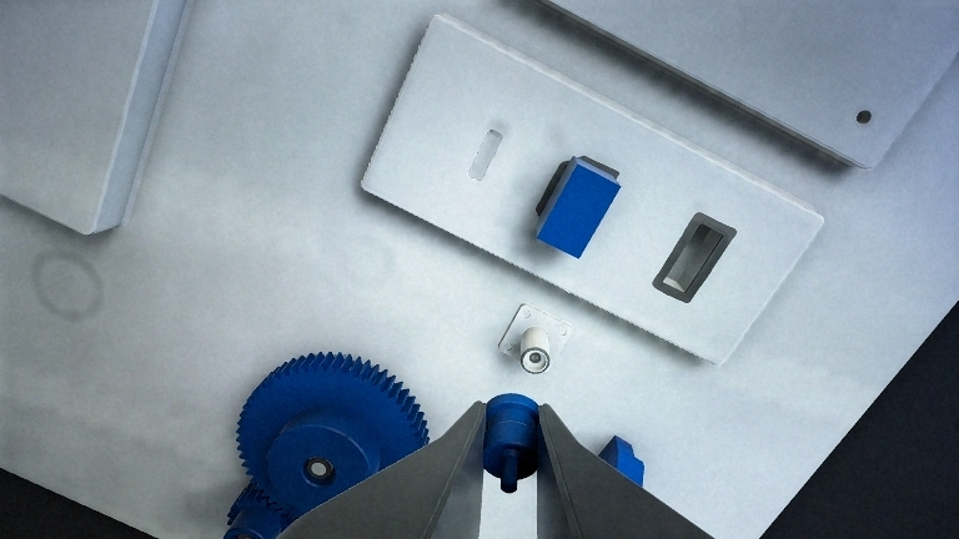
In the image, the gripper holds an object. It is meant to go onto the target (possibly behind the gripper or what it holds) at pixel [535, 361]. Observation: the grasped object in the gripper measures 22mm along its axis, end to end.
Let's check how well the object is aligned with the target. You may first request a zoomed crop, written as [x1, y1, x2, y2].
[400, 280, 630, 510]
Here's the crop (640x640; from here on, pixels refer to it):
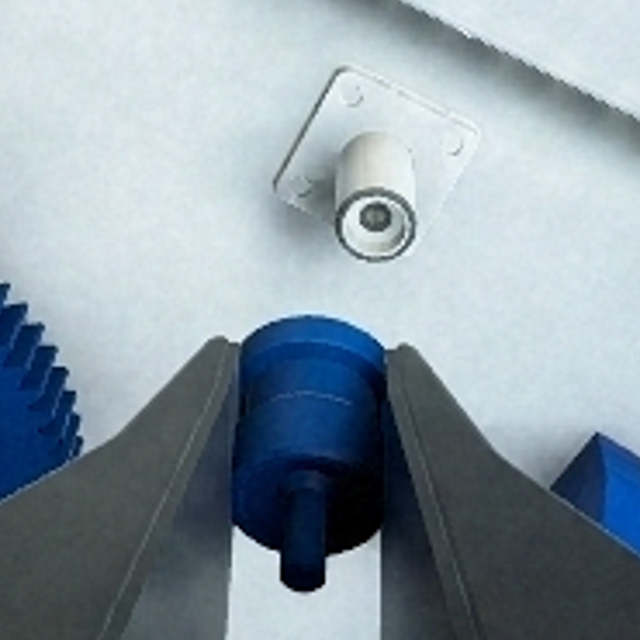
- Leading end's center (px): (312, 371)
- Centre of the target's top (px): (376, 227)
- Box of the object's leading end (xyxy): [231, 311, 394, 428]
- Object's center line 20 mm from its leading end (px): (303, 558)
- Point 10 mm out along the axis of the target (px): (376, 273)
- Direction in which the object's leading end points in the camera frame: [0.08, -0.54, 0.84]
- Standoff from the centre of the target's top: 23.9 mm
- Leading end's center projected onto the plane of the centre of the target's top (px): (320, 247)
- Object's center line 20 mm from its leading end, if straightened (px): (304, 508)

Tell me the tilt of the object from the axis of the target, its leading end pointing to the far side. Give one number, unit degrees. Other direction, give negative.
-15

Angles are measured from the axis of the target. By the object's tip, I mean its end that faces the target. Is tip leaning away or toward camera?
toward

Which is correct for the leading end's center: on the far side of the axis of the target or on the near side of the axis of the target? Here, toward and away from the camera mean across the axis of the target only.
Far side

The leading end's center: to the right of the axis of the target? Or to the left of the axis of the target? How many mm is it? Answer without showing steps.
Left, 5.7 mm

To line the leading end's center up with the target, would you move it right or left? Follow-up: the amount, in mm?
Right, 5.7 mm
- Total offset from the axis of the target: 6.3 mm
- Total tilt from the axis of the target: 15°
